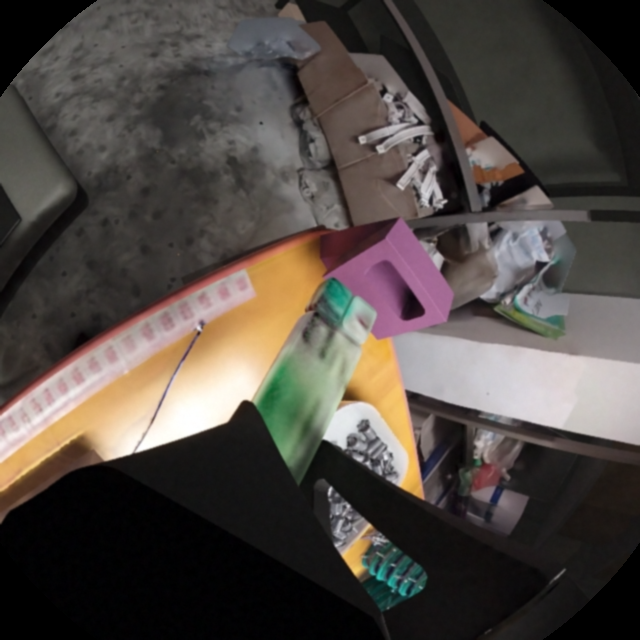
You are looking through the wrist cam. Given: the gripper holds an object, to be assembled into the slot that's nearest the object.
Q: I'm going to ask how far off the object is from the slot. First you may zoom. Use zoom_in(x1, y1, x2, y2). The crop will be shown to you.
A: zoom_in(150, 170, 480, 500)
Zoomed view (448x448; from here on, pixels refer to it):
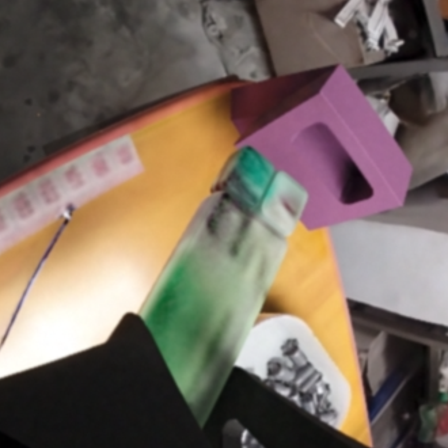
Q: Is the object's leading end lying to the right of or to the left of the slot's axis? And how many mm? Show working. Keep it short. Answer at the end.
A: Leading end at (273, 171), slot at (333, 166)
Gap along the axis ≈ 10.5 mm
Pushed straight in, it lands at (287, 151)
Its miss has a component of 47.2 px left
Scale that way ≈ 3.18 px/mm
Offset = 47.2 / 3.18 = 14.8 mm
Answer: Left, 14.8 mm
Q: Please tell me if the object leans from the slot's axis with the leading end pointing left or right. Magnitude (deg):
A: Left, 7°
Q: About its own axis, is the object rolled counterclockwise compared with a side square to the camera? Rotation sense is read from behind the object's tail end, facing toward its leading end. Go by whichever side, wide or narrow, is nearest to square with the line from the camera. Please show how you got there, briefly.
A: Across its leading end, its midline runs from (242, 146) to (301, 195)
Square to the camera, that would run from (236, 153) to (309, 189)
So it's rolled about 23° clockwise
Answer: No
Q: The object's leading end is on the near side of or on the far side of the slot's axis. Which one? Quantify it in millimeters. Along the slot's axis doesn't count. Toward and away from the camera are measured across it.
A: Far side, 5.3 mm
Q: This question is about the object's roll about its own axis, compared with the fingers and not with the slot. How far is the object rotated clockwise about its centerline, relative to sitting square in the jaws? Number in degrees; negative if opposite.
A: 3
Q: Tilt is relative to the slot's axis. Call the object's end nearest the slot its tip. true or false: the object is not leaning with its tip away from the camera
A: true
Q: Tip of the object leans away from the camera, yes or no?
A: No
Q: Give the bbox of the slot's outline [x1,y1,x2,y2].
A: [286, 119, 378, 207]
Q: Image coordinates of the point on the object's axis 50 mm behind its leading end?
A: (196, 322)
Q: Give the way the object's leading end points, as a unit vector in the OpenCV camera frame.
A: [0.43, -0.79, 0.45]
